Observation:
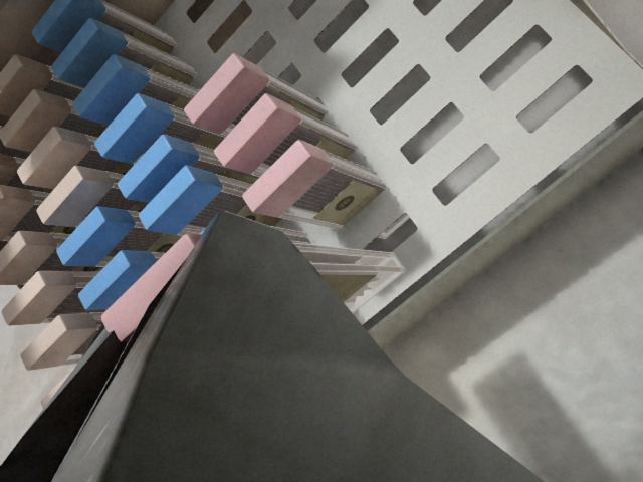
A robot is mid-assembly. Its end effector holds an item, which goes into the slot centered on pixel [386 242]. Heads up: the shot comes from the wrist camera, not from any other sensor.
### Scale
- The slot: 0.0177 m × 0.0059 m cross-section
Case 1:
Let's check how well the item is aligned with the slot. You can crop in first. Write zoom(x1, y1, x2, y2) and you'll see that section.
zoom(280, 220, 510, 450)
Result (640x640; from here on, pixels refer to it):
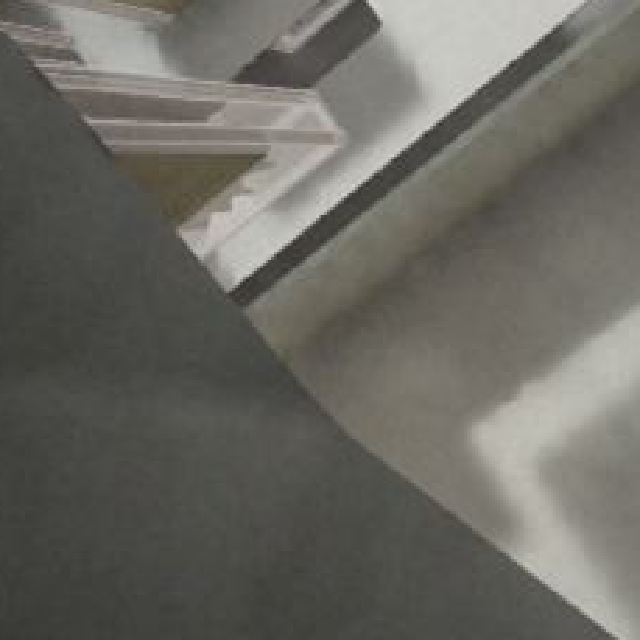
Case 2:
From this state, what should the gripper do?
Move the item 10.7 mm toward the top of the picture and 4.9 mm to the far side. Then push it straight in.
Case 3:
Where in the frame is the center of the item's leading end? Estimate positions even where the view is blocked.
(253, 181)
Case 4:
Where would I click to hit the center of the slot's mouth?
(295, 62)
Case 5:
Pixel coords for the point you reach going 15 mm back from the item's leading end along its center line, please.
(176, 183)
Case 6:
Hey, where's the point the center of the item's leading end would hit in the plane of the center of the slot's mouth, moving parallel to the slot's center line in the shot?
(331, 184)
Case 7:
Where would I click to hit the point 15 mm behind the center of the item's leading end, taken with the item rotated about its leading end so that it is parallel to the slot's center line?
(172, 178)
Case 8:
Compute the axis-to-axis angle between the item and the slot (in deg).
2
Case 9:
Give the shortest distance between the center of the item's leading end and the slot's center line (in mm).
11.8
